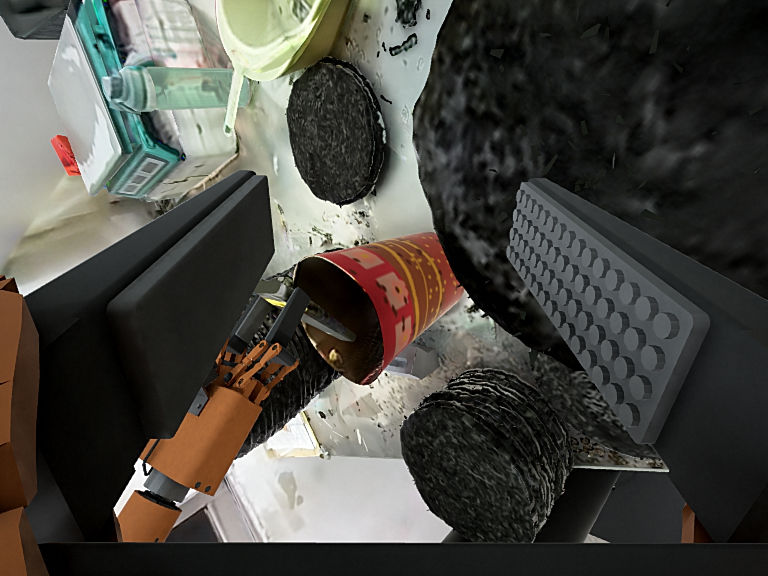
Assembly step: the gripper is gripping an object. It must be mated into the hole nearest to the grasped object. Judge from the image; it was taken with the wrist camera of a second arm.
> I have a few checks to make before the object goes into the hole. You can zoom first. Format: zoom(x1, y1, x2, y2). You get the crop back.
zoom(250, 240, 470, 460)
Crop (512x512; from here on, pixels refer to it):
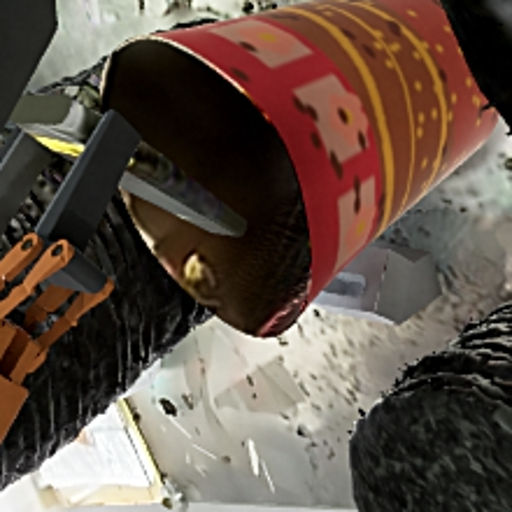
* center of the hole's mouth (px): [342, 283]
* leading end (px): [227, 225]
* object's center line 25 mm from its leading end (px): [201, 209]
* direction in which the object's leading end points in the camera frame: [0.50, 0.44, 0.75]

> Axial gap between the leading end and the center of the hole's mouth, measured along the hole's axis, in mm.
Hard to tell from this far: probably 77 to 145 mm. A closer look would help.
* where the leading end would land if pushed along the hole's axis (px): [356, 289]

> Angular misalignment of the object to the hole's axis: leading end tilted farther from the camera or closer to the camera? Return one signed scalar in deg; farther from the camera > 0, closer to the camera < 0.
4

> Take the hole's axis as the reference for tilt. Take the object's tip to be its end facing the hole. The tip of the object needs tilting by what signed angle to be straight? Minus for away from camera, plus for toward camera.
+4°

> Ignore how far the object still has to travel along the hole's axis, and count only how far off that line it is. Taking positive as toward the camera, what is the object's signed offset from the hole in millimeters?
+12.6 mm

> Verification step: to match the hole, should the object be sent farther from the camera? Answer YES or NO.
YES

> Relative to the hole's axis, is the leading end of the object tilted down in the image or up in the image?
down

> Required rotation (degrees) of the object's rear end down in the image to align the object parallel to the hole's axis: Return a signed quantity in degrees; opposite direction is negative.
4

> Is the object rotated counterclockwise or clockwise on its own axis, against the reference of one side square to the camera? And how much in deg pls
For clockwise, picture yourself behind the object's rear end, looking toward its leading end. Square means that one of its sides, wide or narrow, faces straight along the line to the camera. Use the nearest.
18° counterclockwise

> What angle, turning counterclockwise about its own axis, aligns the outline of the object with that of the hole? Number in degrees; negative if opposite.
0
